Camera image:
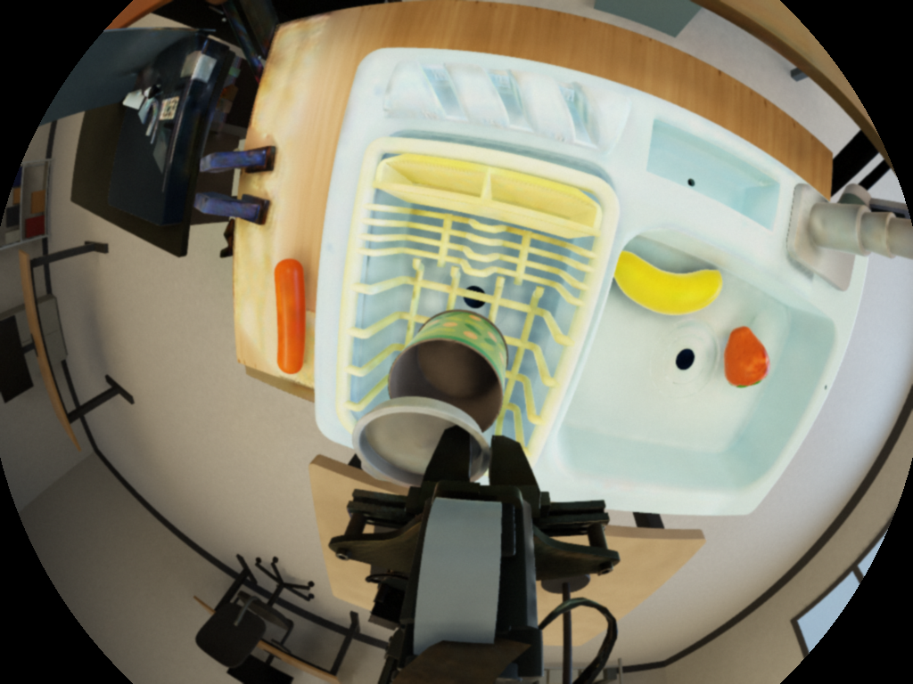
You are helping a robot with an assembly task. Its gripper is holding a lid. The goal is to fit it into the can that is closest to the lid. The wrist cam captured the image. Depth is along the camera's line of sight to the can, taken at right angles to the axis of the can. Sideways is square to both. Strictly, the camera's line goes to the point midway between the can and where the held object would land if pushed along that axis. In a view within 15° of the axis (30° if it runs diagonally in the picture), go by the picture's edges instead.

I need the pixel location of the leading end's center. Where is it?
(423, 439)
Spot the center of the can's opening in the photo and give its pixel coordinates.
(443, 393)
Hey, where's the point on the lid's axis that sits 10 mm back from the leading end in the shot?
(419, 455)
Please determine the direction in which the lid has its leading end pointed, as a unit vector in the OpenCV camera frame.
[0.08, -0.55, 0.83]
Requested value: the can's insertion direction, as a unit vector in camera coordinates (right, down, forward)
[0.17, -0.33, 0.93]
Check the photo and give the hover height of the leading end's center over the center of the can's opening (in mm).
27
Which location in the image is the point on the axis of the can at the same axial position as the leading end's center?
(431, 420)
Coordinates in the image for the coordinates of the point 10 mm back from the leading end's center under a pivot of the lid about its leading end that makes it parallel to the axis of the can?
(417, 452)
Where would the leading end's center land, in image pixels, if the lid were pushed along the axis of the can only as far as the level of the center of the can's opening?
(435, 411)
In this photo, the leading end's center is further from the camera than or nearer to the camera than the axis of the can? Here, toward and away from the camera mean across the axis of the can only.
Further
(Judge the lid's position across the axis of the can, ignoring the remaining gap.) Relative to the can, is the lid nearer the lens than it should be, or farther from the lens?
Farther
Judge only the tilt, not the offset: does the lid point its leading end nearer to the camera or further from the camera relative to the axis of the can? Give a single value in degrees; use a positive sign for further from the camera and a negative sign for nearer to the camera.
-11
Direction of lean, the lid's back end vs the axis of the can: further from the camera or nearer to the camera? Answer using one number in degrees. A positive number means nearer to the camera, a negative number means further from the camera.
-11
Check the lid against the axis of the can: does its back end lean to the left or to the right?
Right
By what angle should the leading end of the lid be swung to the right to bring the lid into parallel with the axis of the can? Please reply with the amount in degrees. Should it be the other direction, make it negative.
+10
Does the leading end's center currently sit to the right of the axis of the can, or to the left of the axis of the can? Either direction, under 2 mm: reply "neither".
neither
